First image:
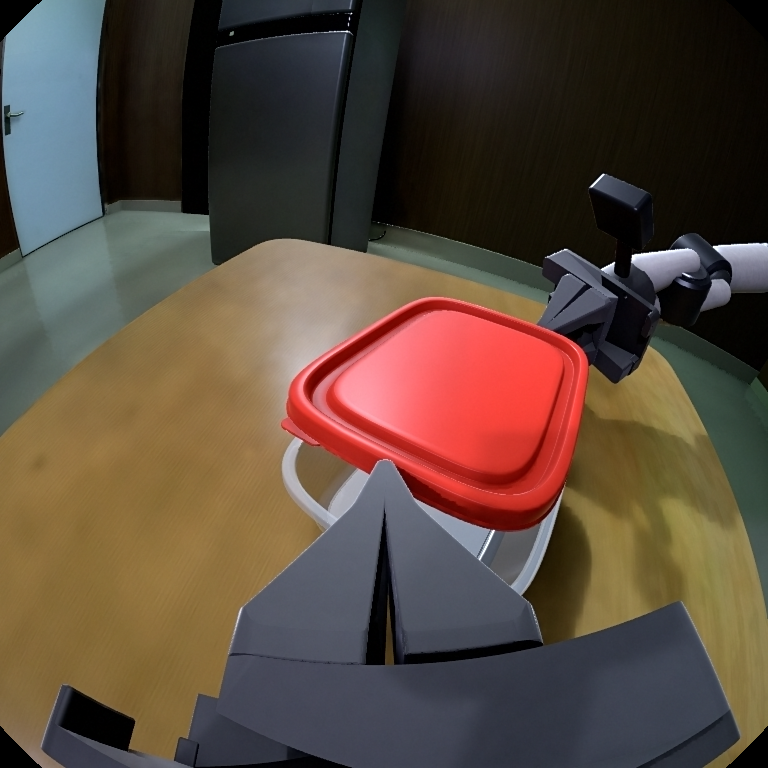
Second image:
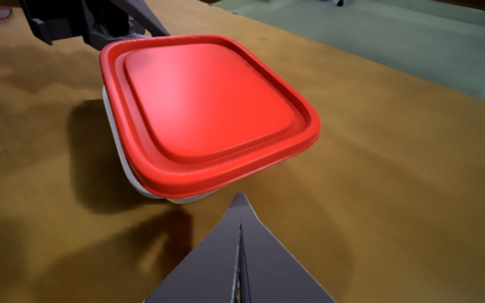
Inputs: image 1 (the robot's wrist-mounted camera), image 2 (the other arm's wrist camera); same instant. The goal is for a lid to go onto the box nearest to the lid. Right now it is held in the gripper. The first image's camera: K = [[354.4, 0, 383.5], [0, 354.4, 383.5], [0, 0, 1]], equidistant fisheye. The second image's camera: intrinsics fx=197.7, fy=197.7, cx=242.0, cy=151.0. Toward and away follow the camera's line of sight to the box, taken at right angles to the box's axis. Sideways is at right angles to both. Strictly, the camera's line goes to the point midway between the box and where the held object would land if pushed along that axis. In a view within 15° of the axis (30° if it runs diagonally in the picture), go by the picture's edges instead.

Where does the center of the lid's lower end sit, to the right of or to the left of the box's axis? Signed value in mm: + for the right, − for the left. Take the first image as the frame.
-8.1
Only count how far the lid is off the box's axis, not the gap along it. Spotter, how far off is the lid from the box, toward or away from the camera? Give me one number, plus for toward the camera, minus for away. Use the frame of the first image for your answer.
-18.5 mm
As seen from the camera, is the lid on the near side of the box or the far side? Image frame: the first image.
far
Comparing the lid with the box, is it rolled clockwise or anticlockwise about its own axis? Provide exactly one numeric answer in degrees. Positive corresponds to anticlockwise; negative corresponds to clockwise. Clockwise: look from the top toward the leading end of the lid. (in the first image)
-1.2
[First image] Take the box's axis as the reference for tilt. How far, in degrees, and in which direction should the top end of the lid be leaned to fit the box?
7.0° to the right
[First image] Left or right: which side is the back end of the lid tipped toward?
Left
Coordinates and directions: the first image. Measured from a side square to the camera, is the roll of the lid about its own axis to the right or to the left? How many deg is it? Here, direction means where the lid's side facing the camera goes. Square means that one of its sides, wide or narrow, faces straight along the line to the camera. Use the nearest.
left, 14.9°
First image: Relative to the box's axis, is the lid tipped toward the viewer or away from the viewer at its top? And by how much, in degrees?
away, 2.7°
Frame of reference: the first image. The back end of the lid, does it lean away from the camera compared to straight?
Yes
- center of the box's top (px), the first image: (459, 432)
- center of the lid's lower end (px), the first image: (464, 378)
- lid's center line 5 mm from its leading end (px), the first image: (466, 370)
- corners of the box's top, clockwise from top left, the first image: (252, 468), (422, 324), (582, 404), (516, 634)
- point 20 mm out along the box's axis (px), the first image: (472, 403)
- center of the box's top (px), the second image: (186, 101)
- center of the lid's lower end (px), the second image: (203, 90)
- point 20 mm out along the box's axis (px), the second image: (181, 79)
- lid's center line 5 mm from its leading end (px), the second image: (203, 84)
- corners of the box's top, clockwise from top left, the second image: (95, 77), (210, 48), (301, 131), (134, 213)
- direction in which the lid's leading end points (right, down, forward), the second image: [-0.14, 0.64, 0.75]
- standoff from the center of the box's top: 17.1 mm
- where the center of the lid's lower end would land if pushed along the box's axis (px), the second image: (206, 108)
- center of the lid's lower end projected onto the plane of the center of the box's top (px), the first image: (454, 403)
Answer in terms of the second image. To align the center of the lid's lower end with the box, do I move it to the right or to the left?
left
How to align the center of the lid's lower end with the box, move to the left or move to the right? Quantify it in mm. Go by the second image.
left, 14.8 mm
